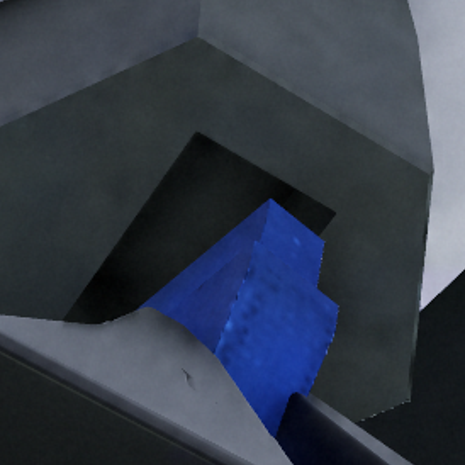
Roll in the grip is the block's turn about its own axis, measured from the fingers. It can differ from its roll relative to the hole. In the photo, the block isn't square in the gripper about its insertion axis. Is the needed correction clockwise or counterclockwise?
Counterclockwise
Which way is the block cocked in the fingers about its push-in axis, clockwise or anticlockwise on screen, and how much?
clockwise, 10°
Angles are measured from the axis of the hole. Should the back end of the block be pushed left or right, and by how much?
Right, 5°
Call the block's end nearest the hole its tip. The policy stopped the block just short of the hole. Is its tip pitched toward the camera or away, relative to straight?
Its tip is pitched toward the camera.
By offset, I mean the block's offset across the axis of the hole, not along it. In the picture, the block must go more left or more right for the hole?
More left
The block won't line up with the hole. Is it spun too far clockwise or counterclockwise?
It's spun 10° too far clockwise.
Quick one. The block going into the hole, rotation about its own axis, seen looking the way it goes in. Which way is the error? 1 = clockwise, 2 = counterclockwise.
1
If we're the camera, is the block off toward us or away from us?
toward us
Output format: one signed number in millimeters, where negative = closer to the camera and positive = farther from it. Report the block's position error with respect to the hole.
-4.1
